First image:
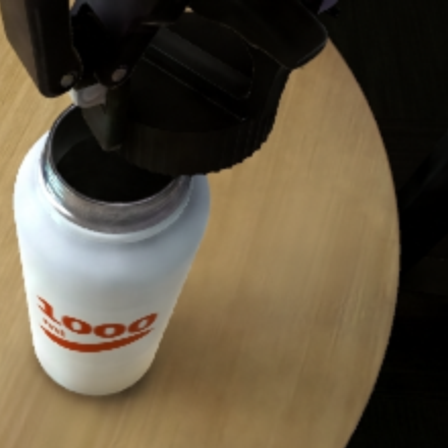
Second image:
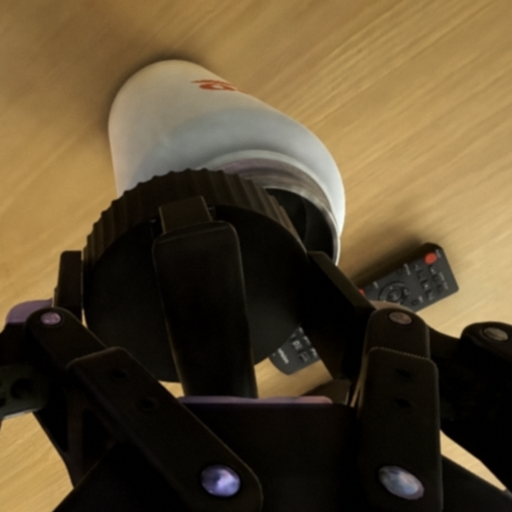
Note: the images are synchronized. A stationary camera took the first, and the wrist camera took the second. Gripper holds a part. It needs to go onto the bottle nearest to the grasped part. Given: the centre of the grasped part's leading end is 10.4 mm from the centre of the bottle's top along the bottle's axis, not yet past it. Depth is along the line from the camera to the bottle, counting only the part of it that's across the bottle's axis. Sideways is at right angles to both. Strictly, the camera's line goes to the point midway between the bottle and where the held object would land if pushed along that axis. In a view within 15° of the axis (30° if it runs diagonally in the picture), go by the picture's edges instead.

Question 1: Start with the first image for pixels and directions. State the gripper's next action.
Swing the part's back end 6° right and 7° to the near side, pivoting on its leading end. Move the part 23.7 mm left and 13.4 mm to the near side. Then guide it straight on.
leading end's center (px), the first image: (183, 111)
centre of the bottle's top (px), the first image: (116, 146)
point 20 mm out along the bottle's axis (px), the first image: (120, 114)
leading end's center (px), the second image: (186, 264)
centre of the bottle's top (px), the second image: (257, 261)
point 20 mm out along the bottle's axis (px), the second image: (275, 289)
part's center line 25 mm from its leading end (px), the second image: (199, 314)
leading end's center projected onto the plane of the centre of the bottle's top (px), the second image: (181, 251)
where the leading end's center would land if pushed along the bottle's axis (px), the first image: (179, 128)
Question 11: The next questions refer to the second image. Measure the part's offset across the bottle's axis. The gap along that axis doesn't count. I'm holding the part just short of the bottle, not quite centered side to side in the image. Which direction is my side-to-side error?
Leftward.
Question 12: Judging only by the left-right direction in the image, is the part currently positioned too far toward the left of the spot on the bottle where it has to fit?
Yes
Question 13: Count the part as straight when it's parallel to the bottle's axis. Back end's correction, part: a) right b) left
a
